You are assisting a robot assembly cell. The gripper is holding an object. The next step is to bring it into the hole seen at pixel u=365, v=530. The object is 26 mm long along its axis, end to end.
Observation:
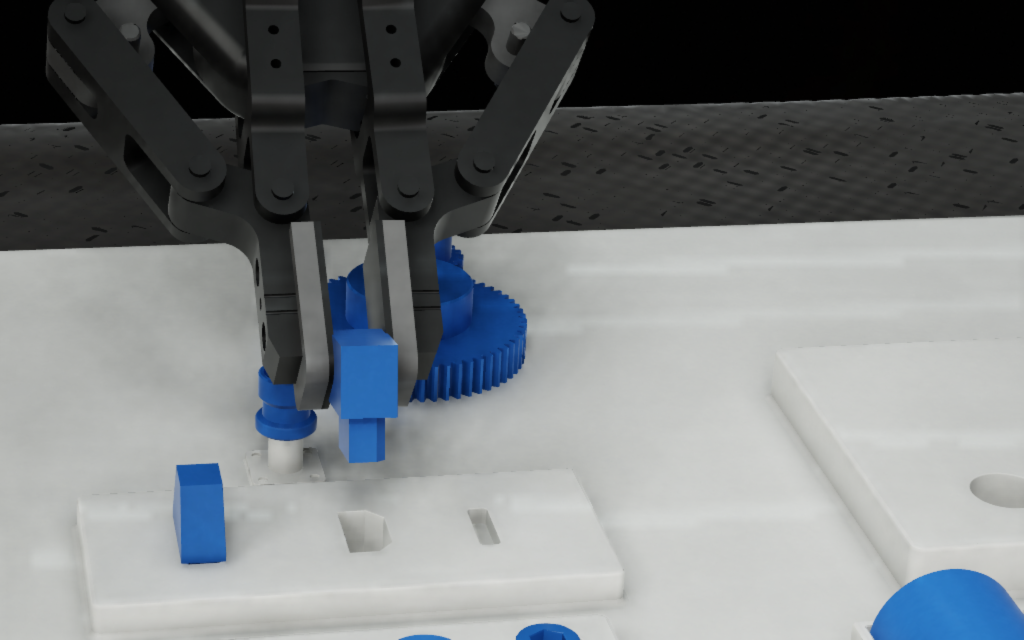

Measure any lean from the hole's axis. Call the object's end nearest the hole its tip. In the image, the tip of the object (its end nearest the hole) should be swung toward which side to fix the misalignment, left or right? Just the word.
left

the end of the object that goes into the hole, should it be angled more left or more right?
left

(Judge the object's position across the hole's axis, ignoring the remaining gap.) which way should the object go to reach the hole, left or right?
right

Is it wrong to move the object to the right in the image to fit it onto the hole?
No

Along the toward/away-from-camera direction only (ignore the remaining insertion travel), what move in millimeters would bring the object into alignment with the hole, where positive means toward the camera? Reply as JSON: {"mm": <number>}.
{"mm": -10.1}

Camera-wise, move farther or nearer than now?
Farther

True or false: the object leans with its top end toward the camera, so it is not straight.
False
